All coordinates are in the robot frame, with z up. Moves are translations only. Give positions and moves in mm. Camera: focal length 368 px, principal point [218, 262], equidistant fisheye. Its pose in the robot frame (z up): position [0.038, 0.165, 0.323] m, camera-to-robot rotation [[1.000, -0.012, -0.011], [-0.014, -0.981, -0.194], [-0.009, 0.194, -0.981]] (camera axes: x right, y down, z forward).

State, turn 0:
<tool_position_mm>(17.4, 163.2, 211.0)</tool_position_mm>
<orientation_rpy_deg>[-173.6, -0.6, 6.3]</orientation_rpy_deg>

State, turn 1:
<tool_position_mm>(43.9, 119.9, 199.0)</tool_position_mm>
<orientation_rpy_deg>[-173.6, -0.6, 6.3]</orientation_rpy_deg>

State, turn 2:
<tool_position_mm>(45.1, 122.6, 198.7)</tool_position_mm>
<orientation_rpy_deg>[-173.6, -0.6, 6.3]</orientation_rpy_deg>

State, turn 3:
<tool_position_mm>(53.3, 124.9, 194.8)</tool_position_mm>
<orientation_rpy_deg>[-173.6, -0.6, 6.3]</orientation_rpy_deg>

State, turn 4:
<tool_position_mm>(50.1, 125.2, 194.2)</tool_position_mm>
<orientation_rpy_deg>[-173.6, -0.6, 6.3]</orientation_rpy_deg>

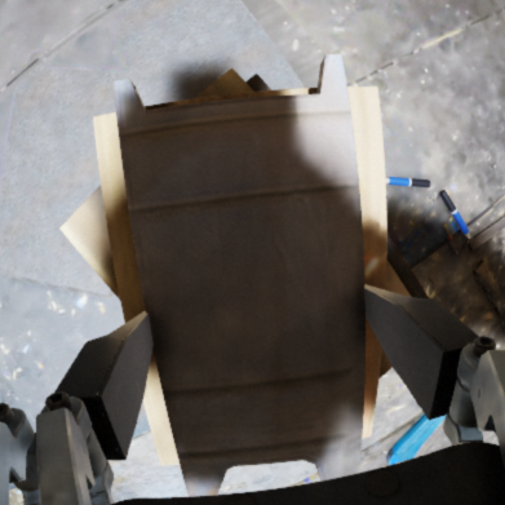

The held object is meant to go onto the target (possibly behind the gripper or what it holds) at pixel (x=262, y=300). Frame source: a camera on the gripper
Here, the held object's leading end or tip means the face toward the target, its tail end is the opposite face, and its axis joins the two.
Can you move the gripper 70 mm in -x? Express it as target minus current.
(-70.0, 0.0, 0.0)
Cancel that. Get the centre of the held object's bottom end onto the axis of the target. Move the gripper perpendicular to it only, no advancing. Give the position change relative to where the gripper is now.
(2.9, -7.2, 0.0)
